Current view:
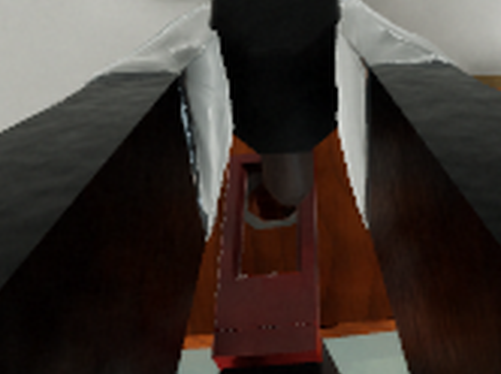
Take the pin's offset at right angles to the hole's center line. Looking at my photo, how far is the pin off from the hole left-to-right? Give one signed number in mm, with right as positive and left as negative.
+4.7 mm

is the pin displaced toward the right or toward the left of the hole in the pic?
toward the right

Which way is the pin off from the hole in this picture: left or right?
right

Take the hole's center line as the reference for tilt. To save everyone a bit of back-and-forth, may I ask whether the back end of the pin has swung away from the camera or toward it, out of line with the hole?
Toward

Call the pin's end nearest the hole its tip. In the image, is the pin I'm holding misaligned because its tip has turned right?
No

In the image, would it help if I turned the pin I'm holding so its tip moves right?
Yes

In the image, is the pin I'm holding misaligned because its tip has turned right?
No
